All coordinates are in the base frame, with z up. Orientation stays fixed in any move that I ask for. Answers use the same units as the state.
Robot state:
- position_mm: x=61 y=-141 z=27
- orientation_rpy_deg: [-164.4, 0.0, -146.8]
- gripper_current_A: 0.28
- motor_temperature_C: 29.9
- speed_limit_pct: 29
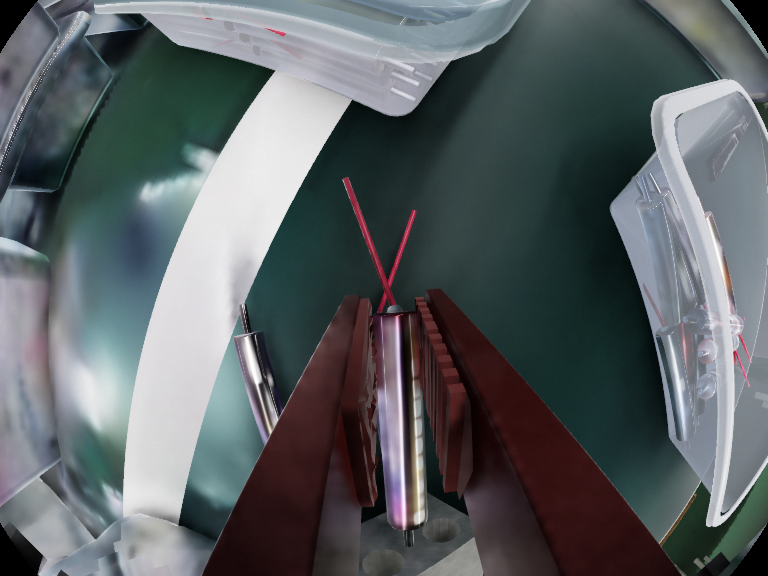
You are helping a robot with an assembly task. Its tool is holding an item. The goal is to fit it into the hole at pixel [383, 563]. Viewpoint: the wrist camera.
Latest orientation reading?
[-164.4, 0.0, -146.8]
